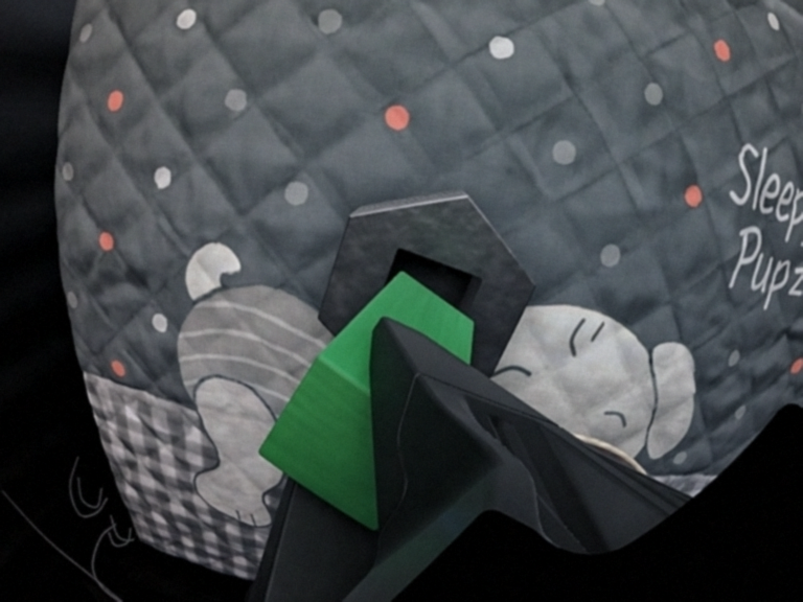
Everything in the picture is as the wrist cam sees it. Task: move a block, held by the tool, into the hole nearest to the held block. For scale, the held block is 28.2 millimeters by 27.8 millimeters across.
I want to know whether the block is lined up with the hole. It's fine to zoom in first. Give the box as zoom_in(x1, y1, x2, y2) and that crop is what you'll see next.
zoom_in(240, 150, 660, 570)
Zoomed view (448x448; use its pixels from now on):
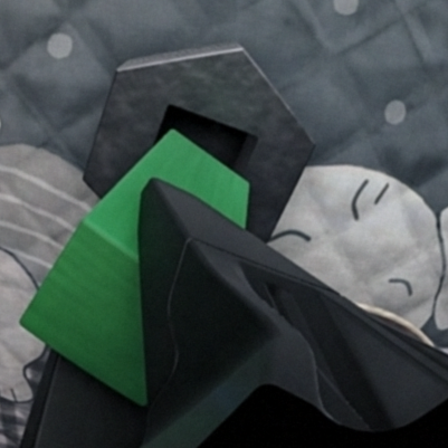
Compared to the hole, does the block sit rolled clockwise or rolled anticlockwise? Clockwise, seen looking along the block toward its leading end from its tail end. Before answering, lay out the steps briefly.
Across its leading end, its midline runs from (147, 164) to (223, 217)
Matched to the hole, that would run from (142, 173) to (228, 209)
So it's rolled about 14° clockwise
Answer: clockwise
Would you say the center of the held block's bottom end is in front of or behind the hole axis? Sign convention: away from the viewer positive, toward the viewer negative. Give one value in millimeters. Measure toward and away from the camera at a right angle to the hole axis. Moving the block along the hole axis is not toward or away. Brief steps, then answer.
Leading end at (185, 191), hole at (197, 162)
Gap along the axis ≈ 8.2 mm
Pushed straight in, it lands at (186, 180)
Its miss has a component of 18.5 px away from the viewer
Scale that way ≈ 2.96 px/mm
Offset = 18.5 / 2.96 = 6.2 mm
Answer: 6.2
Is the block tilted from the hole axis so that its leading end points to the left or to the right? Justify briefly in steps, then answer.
Leading end at (185, 191)
50 mm back along its center line: (142, 274)
If it were straight, that would be at (178, 291)
The difference has a component of 35.7 px to the left
At about 5.04 px/mm, that's 35.7 / 5.04 = 7.1 mm
Its tail end leans asin(7.1 / 50) = 8° that way, so its leading end points to the right
Answer: right
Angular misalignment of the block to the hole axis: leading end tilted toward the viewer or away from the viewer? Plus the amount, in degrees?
away, 4°
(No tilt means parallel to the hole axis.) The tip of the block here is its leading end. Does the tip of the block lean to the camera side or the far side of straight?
It leans to the far side, by 4°.
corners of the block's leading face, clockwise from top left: (172, 127), (250, 183), (197, 249), (123, 198)
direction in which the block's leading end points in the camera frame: [0.20, -0.27, 0.94]
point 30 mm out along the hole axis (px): (197, 203)
